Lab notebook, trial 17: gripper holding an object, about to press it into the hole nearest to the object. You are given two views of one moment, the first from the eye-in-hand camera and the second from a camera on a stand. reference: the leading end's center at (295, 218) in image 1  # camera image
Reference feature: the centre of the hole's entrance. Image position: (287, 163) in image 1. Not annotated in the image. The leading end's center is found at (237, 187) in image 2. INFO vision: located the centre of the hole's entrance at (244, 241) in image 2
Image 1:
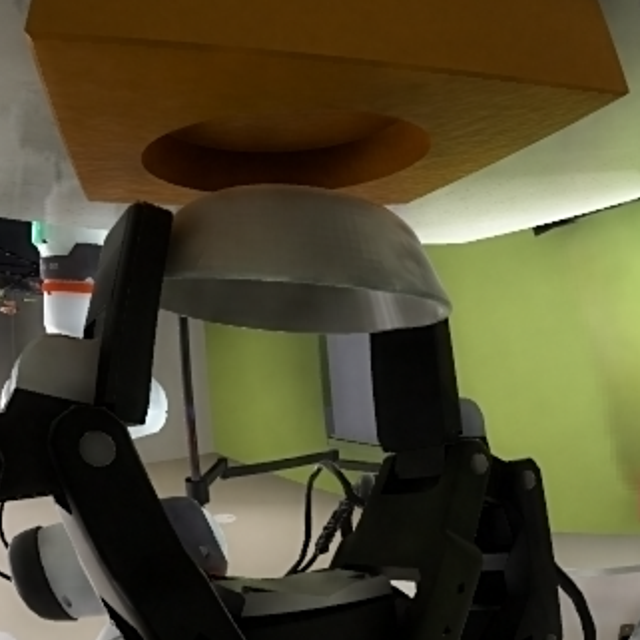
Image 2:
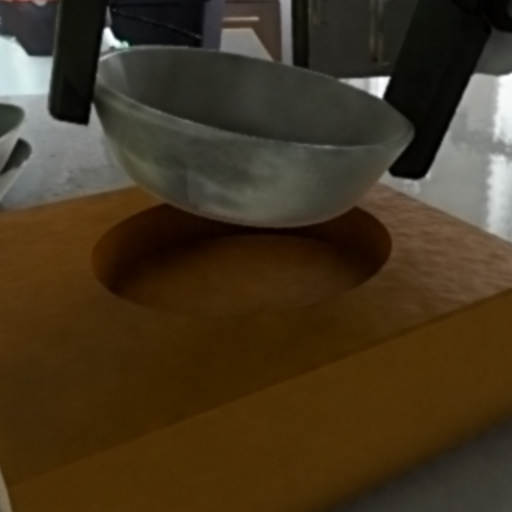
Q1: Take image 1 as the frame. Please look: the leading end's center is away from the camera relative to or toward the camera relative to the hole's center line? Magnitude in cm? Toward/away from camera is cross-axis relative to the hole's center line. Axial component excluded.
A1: Away, 0.03 cm
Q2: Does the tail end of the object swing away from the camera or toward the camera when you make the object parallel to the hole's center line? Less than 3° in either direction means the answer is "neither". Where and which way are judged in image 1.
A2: Away
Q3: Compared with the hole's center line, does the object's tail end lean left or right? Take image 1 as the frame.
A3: Left
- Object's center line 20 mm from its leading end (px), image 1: (288, 304)
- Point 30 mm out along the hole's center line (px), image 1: (296, 291)
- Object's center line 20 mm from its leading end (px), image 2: (253, 100)
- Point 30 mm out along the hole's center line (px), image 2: (237, 112)
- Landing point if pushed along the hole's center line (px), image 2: (240, 242)
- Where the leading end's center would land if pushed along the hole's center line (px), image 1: (291, 163)
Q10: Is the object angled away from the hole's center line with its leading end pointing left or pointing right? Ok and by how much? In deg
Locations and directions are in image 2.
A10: Left, 13°
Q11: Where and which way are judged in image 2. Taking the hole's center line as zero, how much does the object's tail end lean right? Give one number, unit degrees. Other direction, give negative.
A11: 13
